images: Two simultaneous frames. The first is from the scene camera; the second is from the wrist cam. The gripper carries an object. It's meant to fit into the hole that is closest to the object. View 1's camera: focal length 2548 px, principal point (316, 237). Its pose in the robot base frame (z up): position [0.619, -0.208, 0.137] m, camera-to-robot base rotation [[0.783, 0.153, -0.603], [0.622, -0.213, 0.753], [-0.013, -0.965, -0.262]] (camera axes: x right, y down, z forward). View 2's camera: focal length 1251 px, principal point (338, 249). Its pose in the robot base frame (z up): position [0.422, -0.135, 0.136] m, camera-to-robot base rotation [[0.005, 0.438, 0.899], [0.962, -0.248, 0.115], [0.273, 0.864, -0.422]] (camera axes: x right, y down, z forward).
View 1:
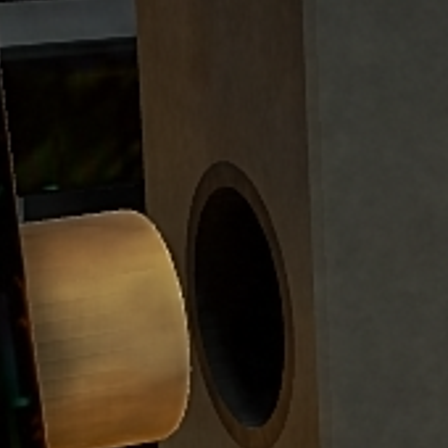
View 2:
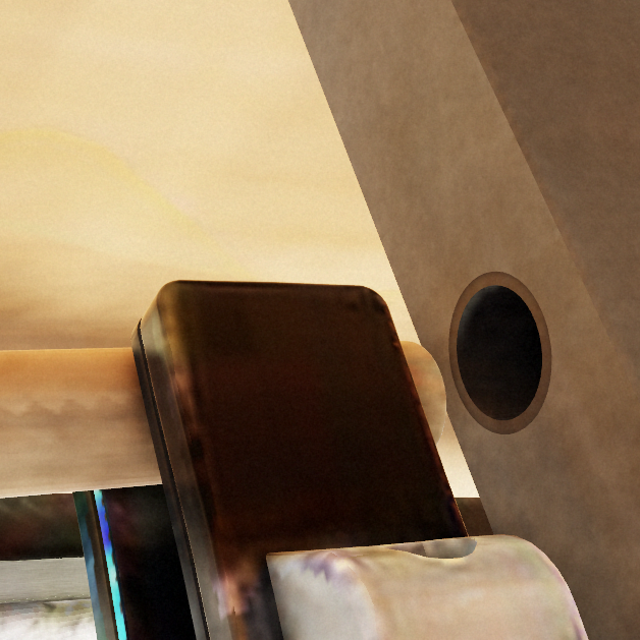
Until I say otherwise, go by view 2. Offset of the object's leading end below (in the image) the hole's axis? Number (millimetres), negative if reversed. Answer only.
3.9
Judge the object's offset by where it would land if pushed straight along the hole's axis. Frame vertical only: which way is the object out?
Toward the bottom
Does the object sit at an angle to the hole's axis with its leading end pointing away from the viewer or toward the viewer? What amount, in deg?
0°
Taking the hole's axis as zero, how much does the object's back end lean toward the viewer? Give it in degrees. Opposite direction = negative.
0
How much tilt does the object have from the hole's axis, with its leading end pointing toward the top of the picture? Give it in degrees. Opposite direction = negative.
-2
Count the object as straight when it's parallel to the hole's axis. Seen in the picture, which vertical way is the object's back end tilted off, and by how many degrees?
Up, 2°
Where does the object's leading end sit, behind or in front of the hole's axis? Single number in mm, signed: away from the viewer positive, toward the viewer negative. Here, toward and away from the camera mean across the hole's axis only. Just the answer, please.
4.9
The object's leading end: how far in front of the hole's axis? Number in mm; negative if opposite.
-4.9
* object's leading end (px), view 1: (155, 322)
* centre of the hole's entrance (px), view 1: (237, 307)
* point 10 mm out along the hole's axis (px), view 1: (57, 332)
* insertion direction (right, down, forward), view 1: [0.92, -0.12, 0.38]
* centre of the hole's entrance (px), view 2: (497, 352)
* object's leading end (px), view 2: (414, 400)
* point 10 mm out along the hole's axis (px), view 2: (412, 358)
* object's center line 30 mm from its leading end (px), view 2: (120, 415)
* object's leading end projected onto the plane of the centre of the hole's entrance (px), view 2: (470, 395)
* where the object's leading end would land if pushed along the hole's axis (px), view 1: (280, 305)
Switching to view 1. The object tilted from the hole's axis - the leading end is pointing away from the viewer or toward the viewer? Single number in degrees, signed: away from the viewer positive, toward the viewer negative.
-2
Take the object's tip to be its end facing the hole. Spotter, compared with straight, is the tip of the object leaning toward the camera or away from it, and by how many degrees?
Toward the camera, 2°
